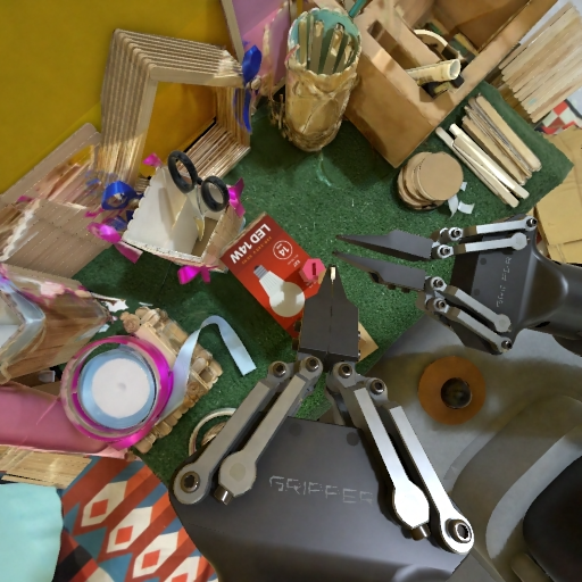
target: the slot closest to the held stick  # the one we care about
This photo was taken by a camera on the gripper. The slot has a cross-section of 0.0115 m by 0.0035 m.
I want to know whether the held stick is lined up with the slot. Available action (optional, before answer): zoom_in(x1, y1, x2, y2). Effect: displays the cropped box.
zoom_in(250, 240, 370, 360)
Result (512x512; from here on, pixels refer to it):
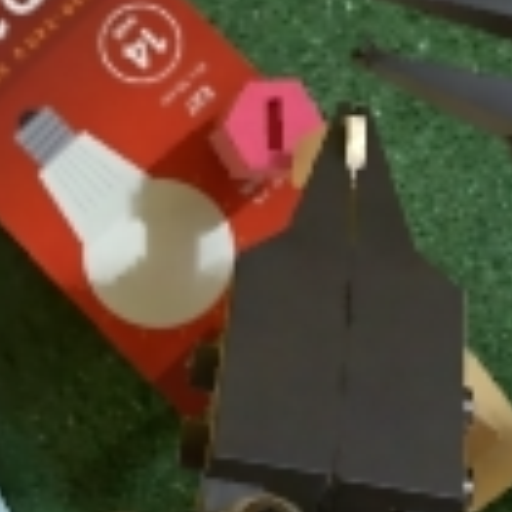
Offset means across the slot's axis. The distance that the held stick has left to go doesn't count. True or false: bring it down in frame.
False
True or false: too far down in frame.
True
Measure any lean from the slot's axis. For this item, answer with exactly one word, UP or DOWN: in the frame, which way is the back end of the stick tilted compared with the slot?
DOWN
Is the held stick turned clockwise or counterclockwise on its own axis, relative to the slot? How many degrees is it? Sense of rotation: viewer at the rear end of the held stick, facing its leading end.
Clockwise, 7°
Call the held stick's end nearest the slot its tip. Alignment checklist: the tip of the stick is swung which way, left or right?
right
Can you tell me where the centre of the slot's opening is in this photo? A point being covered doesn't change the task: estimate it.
[274, 124]
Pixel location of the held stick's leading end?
[297, 162]
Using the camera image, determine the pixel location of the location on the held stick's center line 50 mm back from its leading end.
[313, 161]
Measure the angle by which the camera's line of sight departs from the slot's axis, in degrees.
9°
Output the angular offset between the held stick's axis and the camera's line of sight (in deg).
3°
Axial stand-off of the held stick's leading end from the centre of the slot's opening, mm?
Unclear when looking along the axis: probably 0 to 26 mm. A side view would settle it.
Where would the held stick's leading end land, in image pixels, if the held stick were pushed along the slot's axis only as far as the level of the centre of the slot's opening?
[296, 163]
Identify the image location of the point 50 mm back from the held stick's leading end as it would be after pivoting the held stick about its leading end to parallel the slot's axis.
[338, 147]
